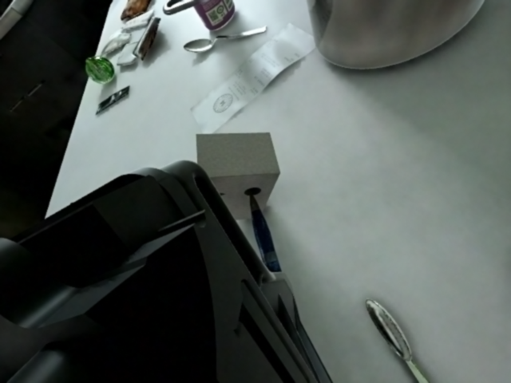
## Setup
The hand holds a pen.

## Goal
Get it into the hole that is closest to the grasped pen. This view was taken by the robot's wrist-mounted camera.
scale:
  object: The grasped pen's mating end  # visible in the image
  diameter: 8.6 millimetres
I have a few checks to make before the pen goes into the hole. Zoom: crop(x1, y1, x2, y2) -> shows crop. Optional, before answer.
crop(220, 160, 320, 260)
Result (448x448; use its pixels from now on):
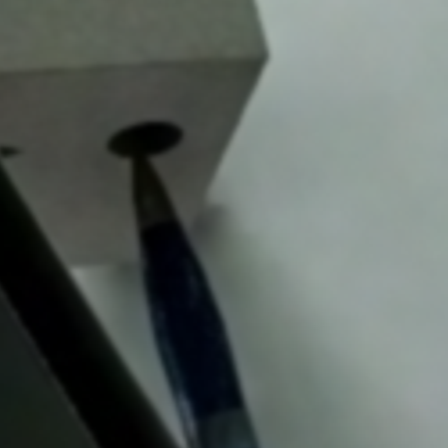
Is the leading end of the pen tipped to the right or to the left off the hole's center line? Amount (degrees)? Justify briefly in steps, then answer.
Leading end at [137, 152]
30 mm back along its center line: [187, 321]
If it were straight, that would be at [167, 323]
The difference has a component of 19.2 px to the right
At about 6.36 px/mm, that's 19.2 / 6.36 = 3.0 mm
Its rear end leans asin(3.0 / 30) = 6° that way, so its leading end points to the left
Answer: 6 deg left
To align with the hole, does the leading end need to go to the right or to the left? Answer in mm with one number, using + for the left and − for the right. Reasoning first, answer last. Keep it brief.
Leading end at [137, 152], hole at [145, 140]
Gap along the axis ≈ 0.2 mm
Pushed straight in, it lands at [137, 152]
Its miss has a component of 9.9 px to the left
Scale that way ≈ 5.91 px/mm
Offset = 9.9 / 5.91 = 1.7 mm
Answer: -1.7
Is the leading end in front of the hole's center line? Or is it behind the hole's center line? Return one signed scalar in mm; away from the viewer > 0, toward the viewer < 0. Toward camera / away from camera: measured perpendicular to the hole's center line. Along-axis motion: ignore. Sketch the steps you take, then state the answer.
Leading end at [137, 152], hole at [145, 140]
Gap along the axis ≈ 0.2 mm
Pushed straight in, it lands at [137, 152]
Its miss has a component of 9.7 px away from the viewer
Scale that way ≈ 2.62 px/mm
Offset = 9.7 / 2.62 = 3.7 mm
Answer: 3.7
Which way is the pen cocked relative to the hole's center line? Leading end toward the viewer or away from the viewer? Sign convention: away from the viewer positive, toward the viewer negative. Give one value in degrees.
-4
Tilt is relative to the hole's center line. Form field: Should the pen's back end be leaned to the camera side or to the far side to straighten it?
The back end should be leaned 4° to the camera side.
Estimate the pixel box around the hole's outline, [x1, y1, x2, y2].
[107, 121, 183, 158]
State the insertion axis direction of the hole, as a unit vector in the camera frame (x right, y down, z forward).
[-0.17, -0.88, 0.45]
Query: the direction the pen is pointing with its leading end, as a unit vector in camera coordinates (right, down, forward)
[-0.27, -0.89, 0.38]
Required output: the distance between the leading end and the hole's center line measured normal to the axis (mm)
4.1
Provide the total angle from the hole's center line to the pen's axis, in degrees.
7
